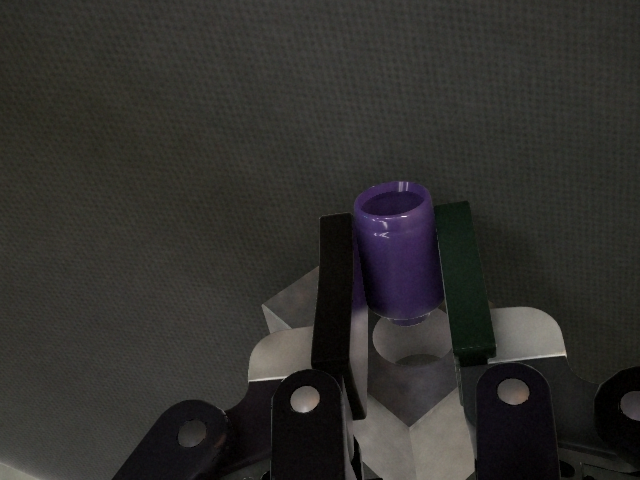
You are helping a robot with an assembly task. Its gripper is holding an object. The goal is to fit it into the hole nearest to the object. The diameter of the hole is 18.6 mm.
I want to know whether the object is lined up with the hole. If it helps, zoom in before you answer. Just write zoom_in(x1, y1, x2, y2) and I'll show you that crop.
zoom_in(240, 120, 520, 400)
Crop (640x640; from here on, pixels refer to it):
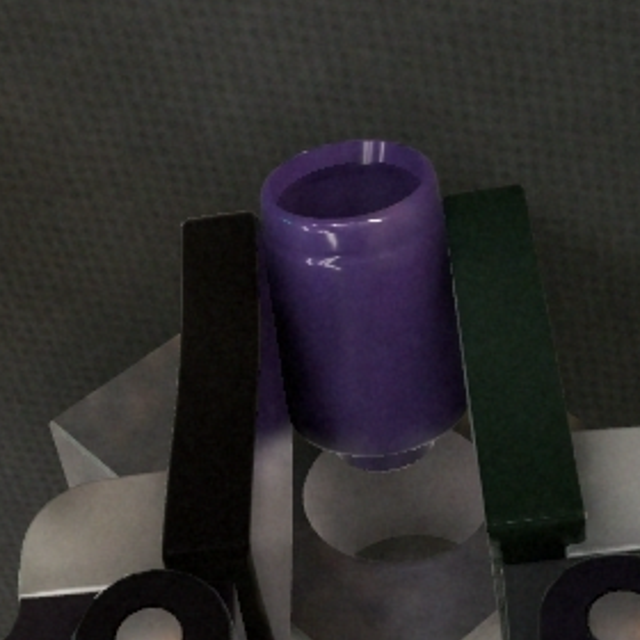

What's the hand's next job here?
Swing the object's tail end 9° toward the camera, pivoting on its leading end. Shift the object 0.6 mm right and 2.8 mm toward the camera. Then push it straight in.
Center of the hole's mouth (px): (397, 489)
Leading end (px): (385, 443)
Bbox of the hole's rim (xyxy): [302, 420, 493, 563]
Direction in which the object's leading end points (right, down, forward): [0.18, 0.84, 0.51]
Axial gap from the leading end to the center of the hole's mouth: 3.7 mm
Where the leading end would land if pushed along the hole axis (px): (388, 468)
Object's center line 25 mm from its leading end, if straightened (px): (358, 247)
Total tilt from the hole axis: 9°
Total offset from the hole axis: 2.9 mm
